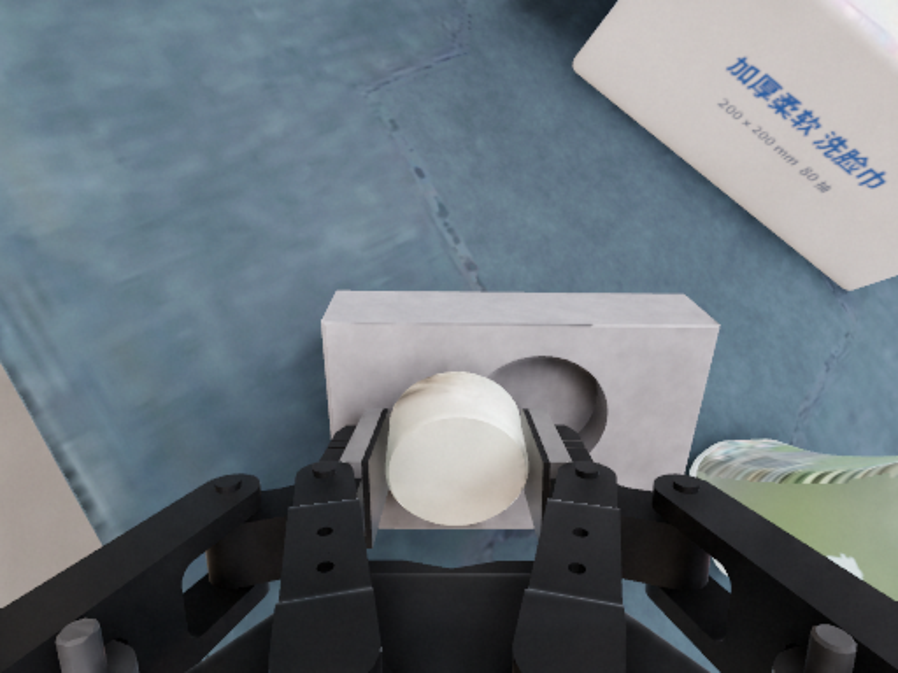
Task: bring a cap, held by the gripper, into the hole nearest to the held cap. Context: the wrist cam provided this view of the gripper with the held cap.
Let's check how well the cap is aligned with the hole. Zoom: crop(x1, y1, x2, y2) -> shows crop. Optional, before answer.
crop(190, 113, 750, 673)
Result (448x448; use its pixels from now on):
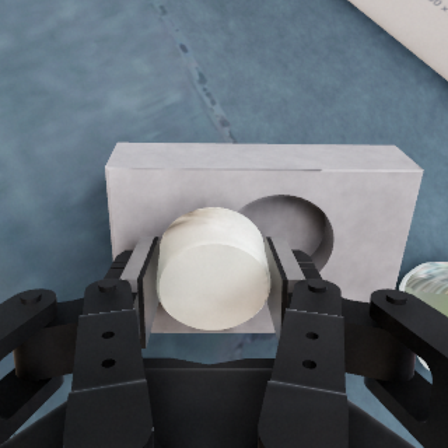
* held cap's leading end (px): [211, 253]
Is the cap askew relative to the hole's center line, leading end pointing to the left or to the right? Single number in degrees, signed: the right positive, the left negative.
0.0
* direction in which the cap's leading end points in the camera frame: [-0.02, -0.44, 0.90]
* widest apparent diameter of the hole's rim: 114 px
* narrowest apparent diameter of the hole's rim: 95 px
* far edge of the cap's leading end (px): [220, 293]
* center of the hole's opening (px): [277, 245]
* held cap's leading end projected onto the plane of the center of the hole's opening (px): [211, 248]
